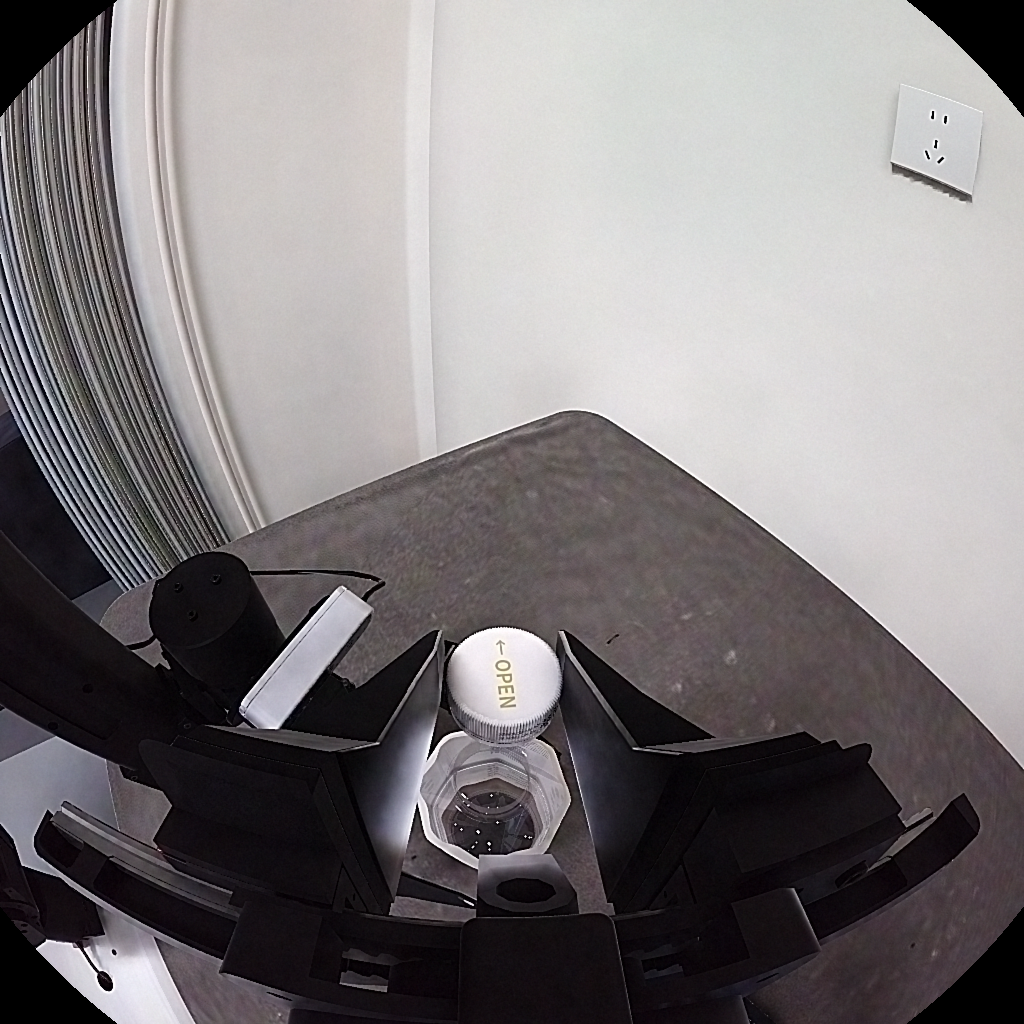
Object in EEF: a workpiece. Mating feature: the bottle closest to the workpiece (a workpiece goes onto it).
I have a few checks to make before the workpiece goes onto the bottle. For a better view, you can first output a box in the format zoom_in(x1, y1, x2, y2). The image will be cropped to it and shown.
zoom_in(360, 560, 610, 810)
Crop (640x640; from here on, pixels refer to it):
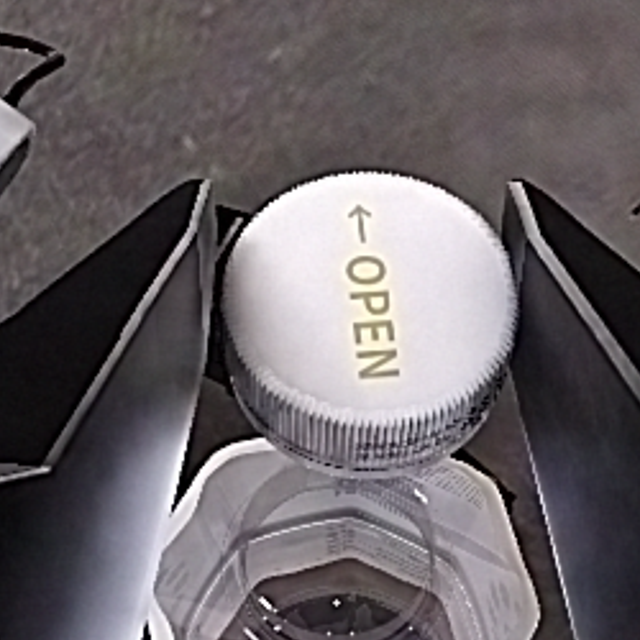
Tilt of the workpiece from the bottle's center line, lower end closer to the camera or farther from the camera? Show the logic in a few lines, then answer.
If it were straight, the workpiece would be seen about 23° from end-on
It's seen about 26° from end-on
Its tail end leans 26 - 23 = 3° farther from the camera, so its lower end points closer to the camera
Answer: closer
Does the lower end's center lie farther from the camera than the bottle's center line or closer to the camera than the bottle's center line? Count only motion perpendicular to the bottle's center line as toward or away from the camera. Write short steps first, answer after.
Lower end at [365, 354], bottle at [337, 542]
Gap along the axis ≈ 26.7 mm
Pushed straight on, it lands at [362, 432]
Its miss has a component of 109.7 px farther from the camera
Scale that way ≈ 7.27 px/mm
Offset = 109.7 / 7.27 = 15.1 mm
Answer: farther
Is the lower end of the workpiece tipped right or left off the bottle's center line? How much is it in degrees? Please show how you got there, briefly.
Lower end at [365, 354]
10 mm back along its center line: [369, 312]
If it were straight, that would be at [367, 317]
The difference has a component of 2.6 px right
At about 9.84 px/mm, that's 2.6 / 9.84 = 0.3 mm
Its tail end leans asin(0.3 / 10) = 2° that way, so its lower end points left
Answer: left, 2°
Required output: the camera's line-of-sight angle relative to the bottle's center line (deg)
14°
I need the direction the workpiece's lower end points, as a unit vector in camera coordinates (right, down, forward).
[-0.06, 0.77, 0.64]
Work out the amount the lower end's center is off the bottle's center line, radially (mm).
15.4 mm
